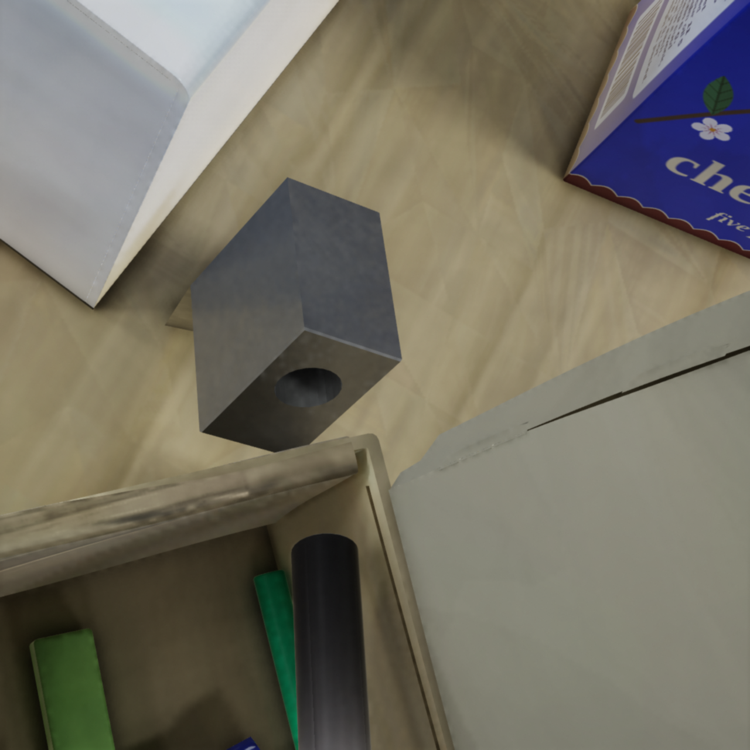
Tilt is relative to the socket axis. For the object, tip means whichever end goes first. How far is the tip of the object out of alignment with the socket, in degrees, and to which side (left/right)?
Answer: 3 degrees, right
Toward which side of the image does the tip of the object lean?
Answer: Right
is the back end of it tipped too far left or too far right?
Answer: left
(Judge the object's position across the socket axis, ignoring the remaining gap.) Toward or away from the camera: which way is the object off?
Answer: Toward the camera
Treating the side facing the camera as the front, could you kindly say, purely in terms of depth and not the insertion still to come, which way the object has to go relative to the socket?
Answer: Toward the back
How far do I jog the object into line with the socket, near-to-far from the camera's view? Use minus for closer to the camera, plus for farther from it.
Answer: +3.9 mm
